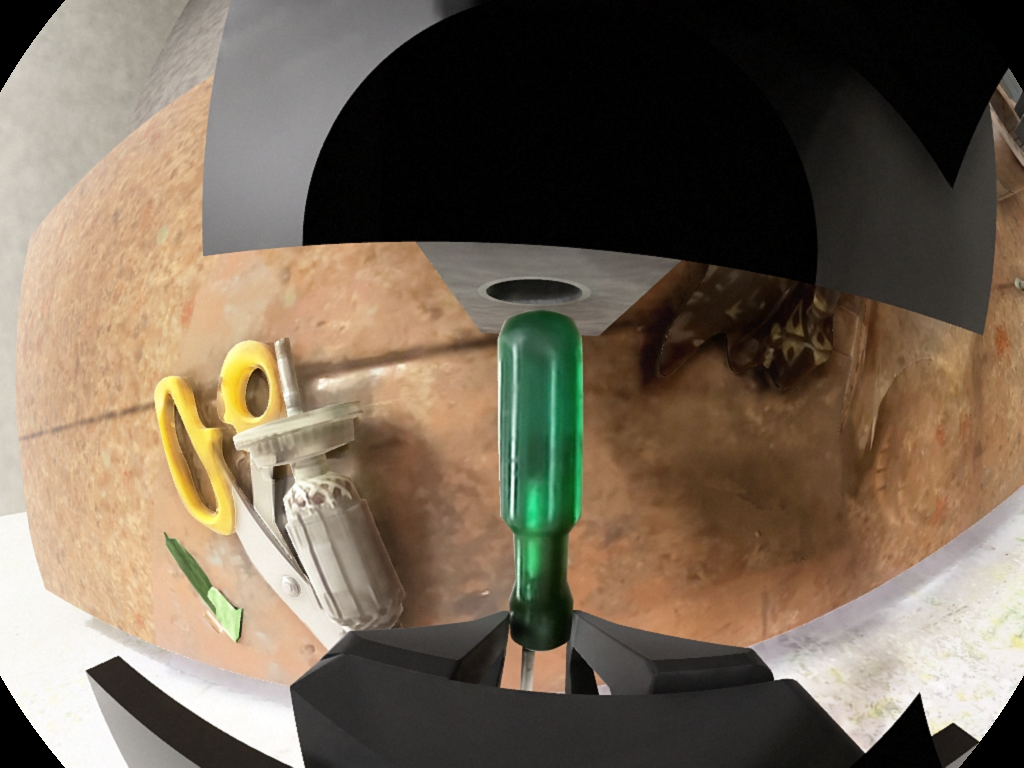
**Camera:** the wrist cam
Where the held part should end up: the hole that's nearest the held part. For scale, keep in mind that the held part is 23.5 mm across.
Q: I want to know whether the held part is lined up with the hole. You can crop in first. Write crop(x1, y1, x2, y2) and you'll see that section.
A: crop(260, 250, 660, 650)
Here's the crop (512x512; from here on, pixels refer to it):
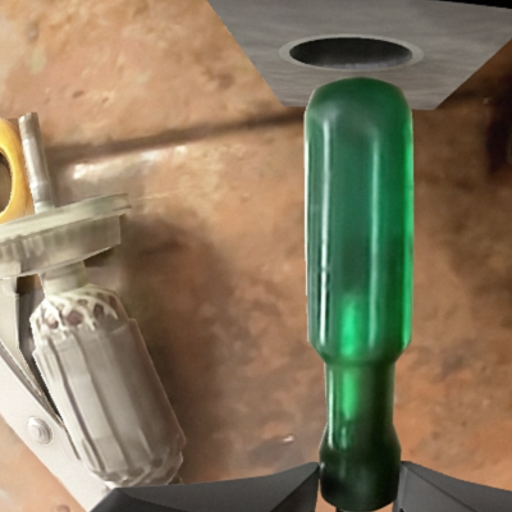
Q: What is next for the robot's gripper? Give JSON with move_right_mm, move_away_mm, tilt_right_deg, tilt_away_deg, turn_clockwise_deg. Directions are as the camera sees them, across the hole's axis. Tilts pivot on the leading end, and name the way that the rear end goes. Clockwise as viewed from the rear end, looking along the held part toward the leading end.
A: {"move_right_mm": -1.5, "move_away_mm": -5.7, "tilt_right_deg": -2, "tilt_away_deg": 1, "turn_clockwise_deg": 0}
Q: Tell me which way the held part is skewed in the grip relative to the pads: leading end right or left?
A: left
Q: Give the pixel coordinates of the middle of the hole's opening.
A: (351, 55)
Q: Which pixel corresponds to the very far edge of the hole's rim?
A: (351, 69)
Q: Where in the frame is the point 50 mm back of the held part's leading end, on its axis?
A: (359, 307)
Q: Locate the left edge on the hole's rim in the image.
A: (289, 54)
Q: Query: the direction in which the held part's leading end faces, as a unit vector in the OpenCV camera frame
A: [0.00, -1.00, 0.06]
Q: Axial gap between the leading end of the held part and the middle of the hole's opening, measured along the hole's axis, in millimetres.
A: 4.0 mm
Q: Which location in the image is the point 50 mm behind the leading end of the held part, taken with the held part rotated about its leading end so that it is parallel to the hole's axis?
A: (352, 306)
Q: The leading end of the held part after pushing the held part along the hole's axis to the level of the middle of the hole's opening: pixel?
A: (358, 61)
